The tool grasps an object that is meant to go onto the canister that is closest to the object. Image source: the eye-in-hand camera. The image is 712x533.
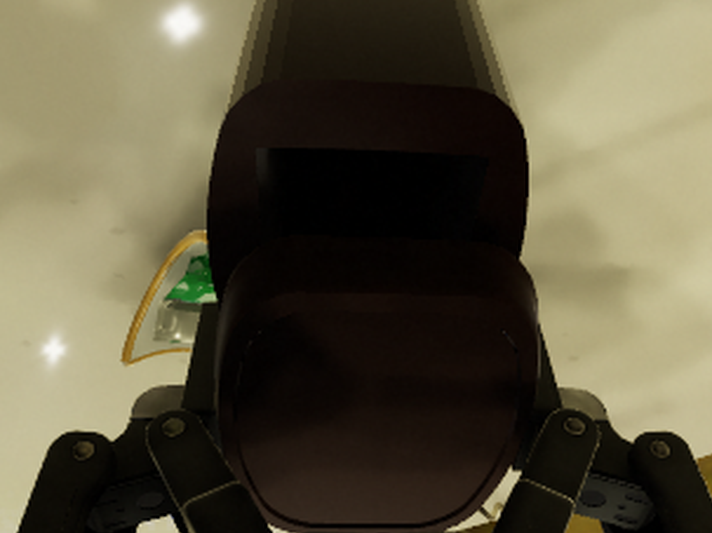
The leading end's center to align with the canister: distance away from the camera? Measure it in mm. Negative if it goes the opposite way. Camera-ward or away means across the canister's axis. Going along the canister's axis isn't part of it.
-28.8
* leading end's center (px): (372, 398)
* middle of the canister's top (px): (363, 271)
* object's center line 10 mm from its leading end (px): (373, 434)
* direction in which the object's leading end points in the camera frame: [-0.03, -0.81, 0.59]
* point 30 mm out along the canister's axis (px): (366, 388)
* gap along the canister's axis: 13.1 mm
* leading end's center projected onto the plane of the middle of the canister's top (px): (370, 353)
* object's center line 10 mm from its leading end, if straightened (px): (372, 436)
